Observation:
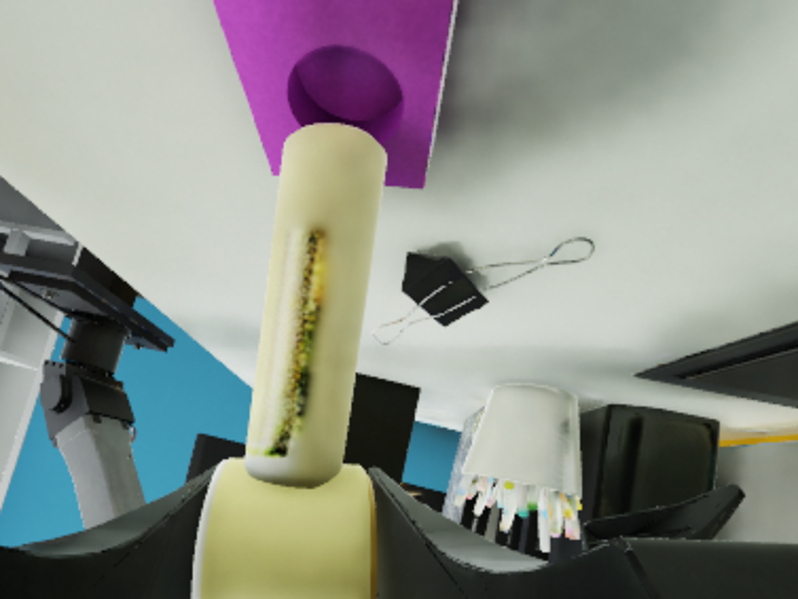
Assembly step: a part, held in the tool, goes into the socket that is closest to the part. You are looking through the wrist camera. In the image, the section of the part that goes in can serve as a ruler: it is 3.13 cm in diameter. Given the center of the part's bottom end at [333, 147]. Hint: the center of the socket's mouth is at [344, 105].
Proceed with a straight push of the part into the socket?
No. Tilt the part's back end 9 degrees to the left and 12 degrees toward the viewer, pivoting on its leading end. Move the part 2.7 mm toward the viewer. Then slide it straight in.
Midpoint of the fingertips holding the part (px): [296, 461]
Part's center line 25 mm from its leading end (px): [325, 234]
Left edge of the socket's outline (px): [286, 87]
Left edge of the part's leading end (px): [285, 141]
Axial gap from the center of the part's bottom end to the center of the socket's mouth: 11.9 mm
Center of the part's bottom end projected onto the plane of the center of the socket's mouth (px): [342, 112]
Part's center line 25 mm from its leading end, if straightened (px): [314, 223]
